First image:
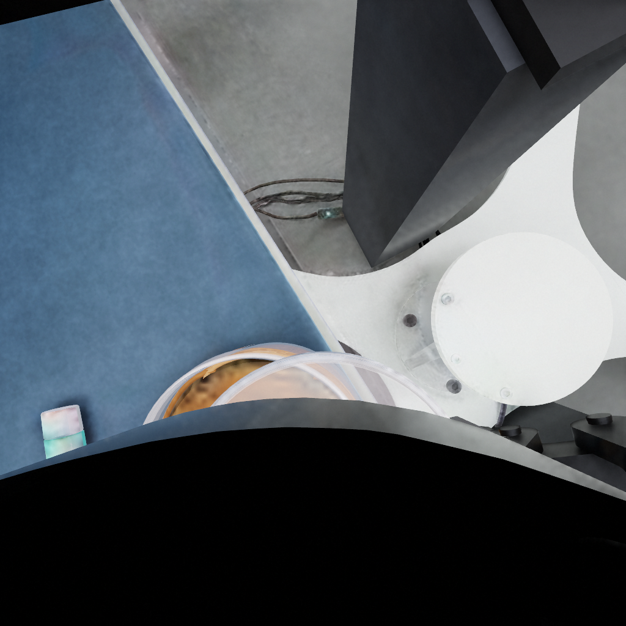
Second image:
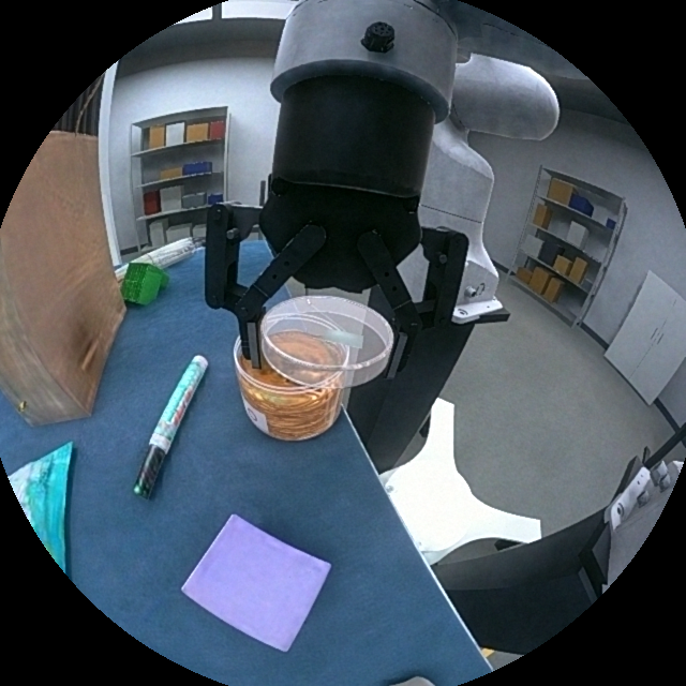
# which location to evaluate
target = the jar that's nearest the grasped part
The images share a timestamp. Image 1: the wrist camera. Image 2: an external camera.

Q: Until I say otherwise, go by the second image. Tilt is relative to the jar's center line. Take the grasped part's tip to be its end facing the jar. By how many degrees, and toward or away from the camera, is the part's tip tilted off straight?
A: 3 degrees, toward the camera.

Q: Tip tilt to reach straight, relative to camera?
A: 3° away from the camera.
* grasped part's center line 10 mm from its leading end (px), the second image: (327, 330)
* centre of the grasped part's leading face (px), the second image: (326, 342)
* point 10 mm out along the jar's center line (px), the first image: (245, 490)

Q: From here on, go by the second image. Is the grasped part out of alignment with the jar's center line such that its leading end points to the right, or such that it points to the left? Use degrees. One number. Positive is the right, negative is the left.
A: -1
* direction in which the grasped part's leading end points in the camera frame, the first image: [0.04, 0.08, 1.00]
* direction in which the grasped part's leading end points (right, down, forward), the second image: [-0.13, 0.81, 0.58]
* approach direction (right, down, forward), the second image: [-0.11, 0.78, 0.62]

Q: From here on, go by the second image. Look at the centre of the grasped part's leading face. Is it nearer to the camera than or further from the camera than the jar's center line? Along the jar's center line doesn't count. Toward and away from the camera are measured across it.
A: nearer

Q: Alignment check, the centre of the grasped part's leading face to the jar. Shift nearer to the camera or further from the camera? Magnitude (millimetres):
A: further, 6.4 mm
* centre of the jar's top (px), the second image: (291, 344)
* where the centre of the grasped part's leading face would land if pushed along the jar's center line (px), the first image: (325, 479)
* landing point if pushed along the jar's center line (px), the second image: (325, 351)
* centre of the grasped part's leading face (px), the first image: (325, 488)
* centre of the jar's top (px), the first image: (251, 478)
